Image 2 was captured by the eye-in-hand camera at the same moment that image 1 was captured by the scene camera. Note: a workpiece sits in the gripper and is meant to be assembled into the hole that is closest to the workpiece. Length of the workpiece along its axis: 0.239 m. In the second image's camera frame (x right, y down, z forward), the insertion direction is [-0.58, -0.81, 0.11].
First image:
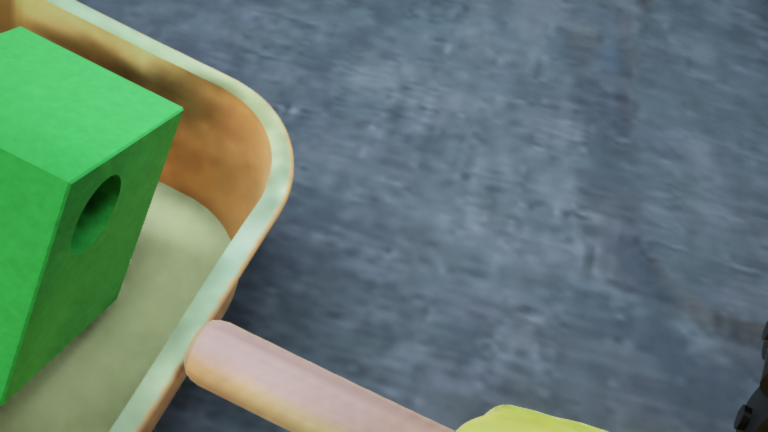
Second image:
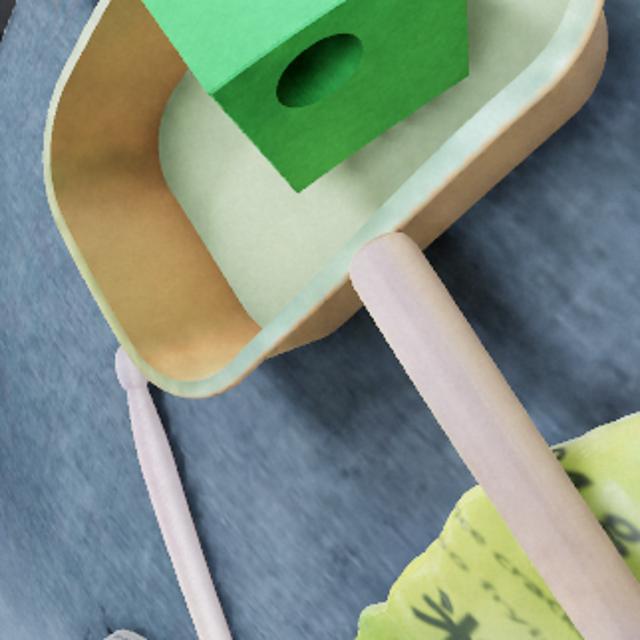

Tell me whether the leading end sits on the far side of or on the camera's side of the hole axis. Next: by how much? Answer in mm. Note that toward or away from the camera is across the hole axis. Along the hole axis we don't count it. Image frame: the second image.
Far side, 9.4 mm

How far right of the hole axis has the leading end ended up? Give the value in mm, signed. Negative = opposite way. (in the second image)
-13.4

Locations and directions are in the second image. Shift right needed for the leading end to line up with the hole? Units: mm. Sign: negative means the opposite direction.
13.4

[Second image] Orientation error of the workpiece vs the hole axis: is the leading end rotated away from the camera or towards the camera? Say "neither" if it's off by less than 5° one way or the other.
neither

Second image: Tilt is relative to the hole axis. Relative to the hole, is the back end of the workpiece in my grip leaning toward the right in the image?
No

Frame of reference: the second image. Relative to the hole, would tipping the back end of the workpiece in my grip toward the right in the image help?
Yes
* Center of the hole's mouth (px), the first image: (96, 215)
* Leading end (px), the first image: (194, 344)
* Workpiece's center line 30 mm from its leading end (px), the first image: (317, 402)
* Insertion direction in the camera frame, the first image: [-0.89, -0.45, 0.05]
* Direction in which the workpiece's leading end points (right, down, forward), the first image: [-0.91, -0.41, 0.10]
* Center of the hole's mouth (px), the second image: (320, 71)
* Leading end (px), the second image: (372, 247)
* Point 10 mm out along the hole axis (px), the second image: (347, 104)
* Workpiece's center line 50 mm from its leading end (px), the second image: (514, 457)
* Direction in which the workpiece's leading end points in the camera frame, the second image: [-0.54, -0.82, 0.17]
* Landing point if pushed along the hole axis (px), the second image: (283, 127)
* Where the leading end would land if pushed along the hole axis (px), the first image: (56, 273)

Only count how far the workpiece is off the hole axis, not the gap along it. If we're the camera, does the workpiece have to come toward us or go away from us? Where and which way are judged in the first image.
away from us

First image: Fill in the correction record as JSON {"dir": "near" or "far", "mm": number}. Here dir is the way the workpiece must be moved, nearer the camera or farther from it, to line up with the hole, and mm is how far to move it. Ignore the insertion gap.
{"dir": "far", "mm": 4.8}
